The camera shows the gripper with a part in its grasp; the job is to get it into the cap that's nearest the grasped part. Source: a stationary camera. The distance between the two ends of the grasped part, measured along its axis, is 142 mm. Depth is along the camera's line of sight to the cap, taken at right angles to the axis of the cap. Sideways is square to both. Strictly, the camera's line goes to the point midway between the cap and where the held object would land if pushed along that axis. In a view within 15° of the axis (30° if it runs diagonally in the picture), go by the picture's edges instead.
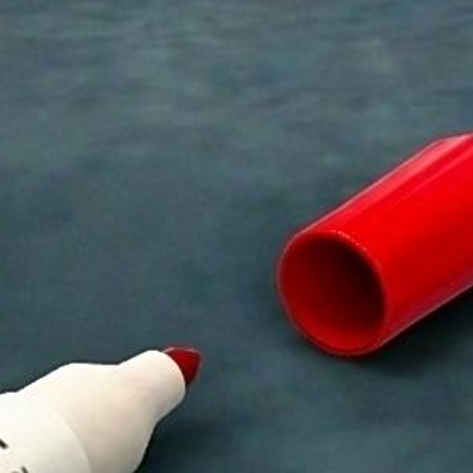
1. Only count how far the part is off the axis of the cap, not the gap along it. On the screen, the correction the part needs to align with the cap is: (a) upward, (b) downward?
(b) downward

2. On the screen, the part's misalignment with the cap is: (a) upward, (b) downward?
(a) upward

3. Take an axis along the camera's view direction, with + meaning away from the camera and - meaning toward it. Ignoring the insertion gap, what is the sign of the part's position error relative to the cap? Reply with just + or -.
+

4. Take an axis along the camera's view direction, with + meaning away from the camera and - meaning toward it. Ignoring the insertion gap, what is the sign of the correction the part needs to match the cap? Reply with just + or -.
-
